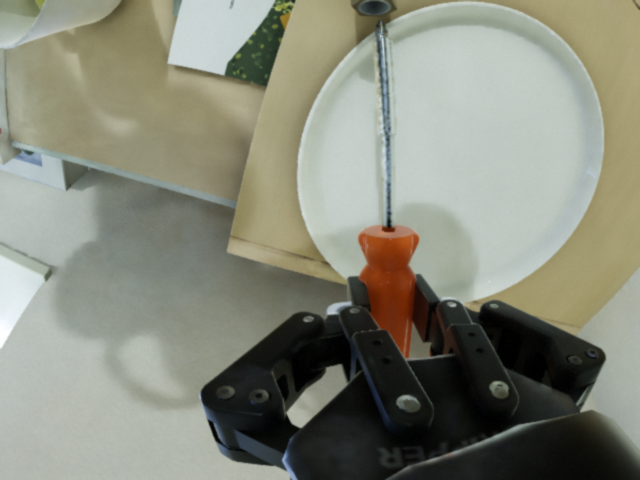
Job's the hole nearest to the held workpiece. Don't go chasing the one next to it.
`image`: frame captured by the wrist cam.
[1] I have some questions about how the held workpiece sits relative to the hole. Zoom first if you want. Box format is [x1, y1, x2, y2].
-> [350, 0, 450, 100]
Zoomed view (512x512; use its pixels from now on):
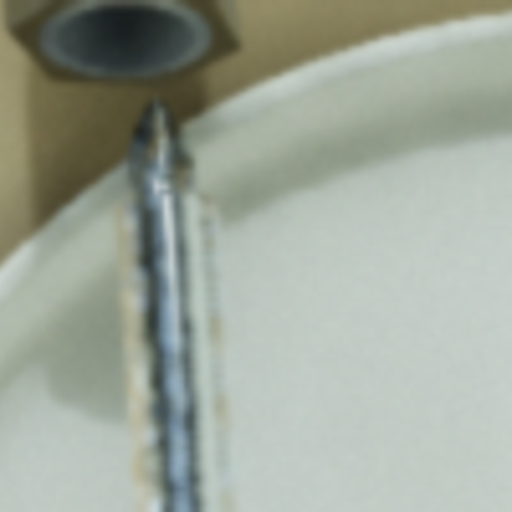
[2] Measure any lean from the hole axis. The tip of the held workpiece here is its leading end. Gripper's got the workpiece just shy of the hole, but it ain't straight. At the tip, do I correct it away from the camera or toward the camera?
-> Away
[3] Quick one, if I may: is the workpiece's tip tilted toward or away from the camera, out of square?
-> Toward
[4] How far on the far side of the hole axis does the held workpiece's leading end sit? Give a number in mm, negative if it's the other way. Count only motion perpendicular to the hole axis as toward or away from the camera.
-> 2.9
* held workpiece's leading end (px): (155, 100)
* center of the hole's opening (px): (125, 38)
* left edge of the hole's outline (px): (55, 41)
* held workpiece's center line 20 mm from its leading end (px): (171, 293)
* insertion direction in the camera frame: [-0.02, -0.98, -0.20]
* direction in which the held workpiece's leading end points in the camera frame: [-0.05, -0.95, -0.30]
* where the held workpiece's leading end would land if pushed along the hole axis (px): (151, 52)
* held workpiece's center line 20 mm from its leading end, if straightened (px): (170, 286)
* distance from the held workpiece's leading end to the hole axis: 3.7 mm
